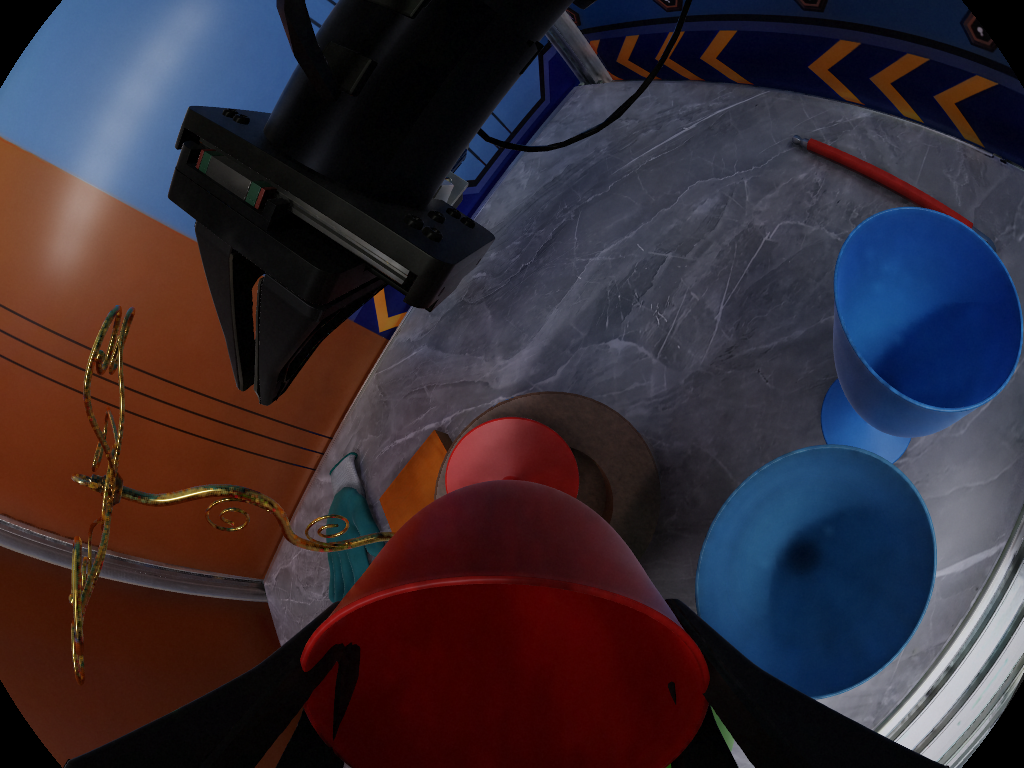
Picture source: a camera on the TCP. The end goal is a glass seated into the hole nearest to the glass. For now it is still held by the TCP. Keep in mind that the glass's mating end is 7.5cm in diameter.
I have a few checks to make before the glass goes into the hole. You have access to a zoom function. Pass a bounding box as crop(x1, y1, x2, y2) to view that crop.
crop(240, 138, 870, 768)
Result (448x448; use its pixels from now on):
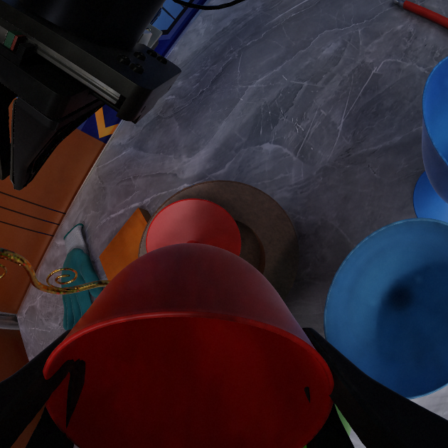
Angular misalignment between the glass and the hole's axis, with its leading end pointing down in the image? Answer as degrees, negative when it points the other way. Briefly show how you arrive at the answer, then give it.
Leading end at (193, 244)
50 mm back along its center line: (192, 270)
If it were straight, that would be at (193, 263)
The difference has a component of 7.3 px down in the image
At about 1.52 px/mm, that's 7.3 / 1.52 = 4.8 mm
Its tail end leans asin(4.8 / 50) = 6° that way, so its leading end points up in the image
Answer: -6
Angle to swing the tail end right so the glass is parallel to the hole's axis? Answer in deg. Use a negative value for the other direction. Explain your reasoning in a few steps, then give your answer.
Leading end at (193, 244)
50 mm back along its center line: (192, 270)
If it were straight, that would be at (193, 263)
The difference has a component of 0.7 px left
At about 1.62 px/mm, that's 0.7 / 1.62 = 0.4 mm
Its tail end leans asin(0.4 / 50) = 0° that way
Answer: 0
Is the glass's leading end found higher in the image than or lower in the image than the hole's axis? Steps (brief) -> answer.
Leading end at (193, 244), hole at (220, 263)
Gap along the axis ≈ 14.8 mm
Pushed straight in, it lands at (193, 241)
Its miss has a component of 22.5 px up in the image
Scale that way ≈ 1.14 px/mm
Offset = 22.5 / 1.14 = 19.7 mm
Answer: Higher
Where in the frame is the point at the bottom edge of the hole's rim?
(219, 304)
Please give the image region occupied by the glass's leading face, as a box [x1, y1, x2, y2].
[146, 198, 240, 287]
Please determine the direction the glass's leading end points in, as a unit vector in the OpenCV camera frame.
[0.01, -0.08, 1.00]
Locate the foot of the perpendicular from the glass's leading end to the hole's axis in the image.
(222, 268)
